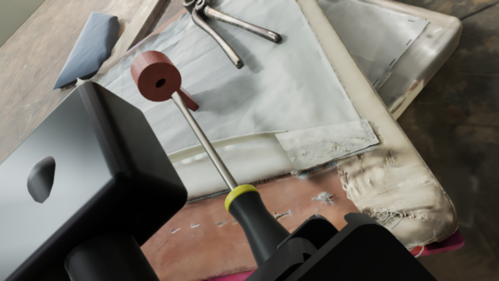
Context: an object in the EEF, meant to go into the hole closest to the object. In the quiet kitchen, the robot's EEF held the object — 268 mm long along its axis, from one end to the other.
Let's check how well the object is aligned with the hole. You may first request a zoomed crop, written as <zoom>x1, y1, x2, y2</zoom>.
<zoom>120, 40, 220, 140</zoom>
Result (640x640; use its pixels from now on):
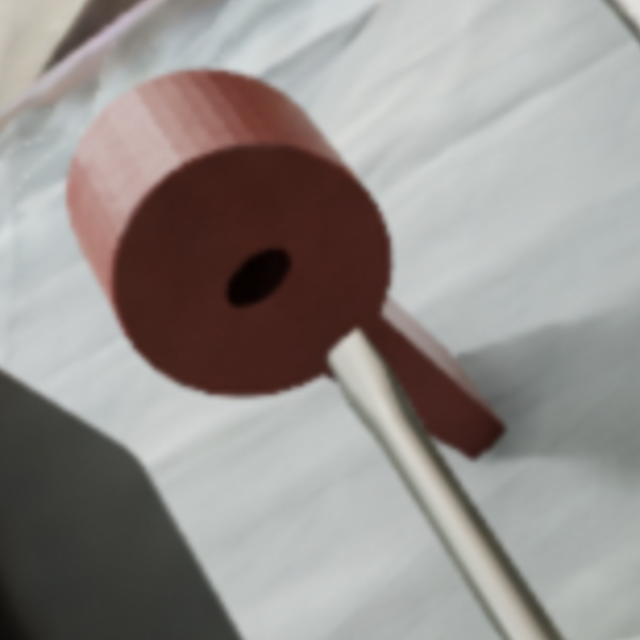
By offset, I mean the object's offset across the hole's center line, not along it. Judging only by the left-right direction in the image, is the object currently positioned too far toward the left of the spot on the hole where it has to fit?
No
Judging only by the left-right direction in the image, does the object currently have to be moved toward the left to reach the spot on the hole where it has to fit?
Yes
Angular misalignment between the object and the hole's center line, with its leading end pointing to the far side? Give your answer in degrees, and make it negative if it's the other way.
0.7
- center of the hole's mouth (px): (258, 277)
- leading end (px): (342, 344)
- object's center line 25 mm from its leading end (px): (391, 419)
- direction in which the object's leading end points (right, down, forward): [-0.49, -0.60, 0.64]
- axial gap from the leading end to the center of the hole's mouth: 28.2 mm
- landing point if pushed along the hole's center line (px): (291, 268)
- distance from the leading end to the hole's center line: 6.0 mm
